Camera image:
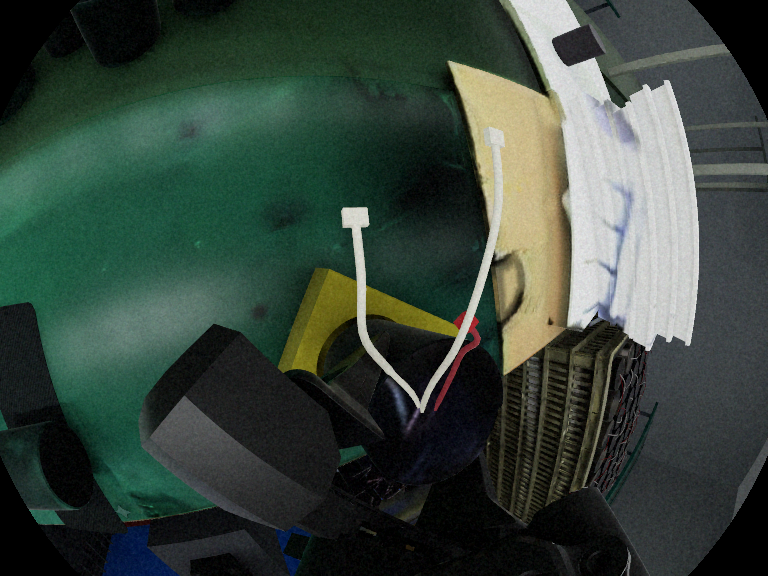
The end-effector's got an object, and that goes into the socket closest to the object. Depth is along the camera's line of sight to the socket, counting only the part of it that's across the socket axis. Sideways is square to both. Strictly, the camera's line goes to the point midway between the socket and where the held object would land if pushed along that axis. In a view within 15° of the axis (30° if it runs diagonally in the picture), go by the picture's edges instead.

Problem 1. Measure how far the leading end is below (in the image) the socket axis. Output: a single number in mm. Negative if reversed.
-0.6

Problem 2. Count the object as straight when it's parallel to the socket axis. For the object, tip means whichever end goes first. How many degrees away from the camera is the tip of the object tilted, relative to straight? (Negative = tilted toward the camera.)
9°

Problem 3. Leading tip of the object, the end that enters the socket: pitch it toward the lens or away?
Toward the lens
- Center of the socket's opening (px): [367, 366]
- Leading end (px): [372, 368]
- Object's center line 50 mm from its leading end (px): [400, 388]
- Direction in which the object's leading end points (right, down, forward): [-0.37, 0.02, 0.93]
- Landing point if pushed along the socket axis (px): [368, 365]
